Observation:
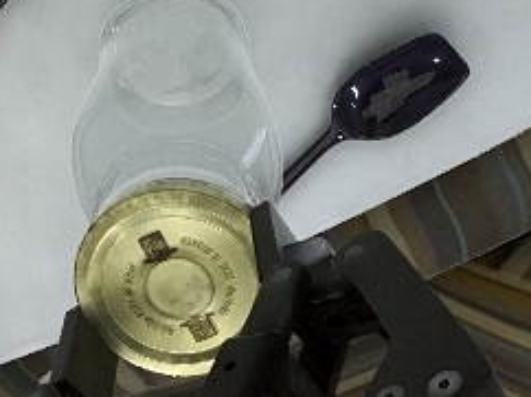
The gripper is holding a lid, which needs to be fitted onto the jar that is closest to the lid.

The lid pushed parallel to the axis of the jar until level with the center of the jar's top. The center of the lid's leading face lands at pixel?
(180, 239)

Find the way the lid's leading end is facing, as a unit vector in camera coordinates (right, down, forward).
[0.15, -0.22, 0.96]

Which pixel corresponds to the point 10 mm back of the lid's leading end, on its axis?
(177, 288)

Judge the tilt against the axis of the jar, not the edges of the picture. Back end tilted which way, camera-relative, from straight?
Toward the camera.

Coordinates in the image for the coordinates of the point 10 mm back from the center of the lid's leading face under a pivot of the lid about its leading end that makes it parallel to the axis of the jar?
(181, 295)

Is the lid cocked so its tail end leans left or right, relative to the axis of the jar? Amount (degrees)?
Left, 7°

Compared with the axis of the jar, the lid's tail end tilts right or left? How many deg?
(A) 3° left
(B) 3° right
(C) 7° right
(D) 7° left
D

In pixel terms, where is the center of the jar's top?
(178, 238)

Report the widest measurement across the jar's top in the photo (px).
172 px

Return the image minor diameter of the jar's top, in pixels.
136 px
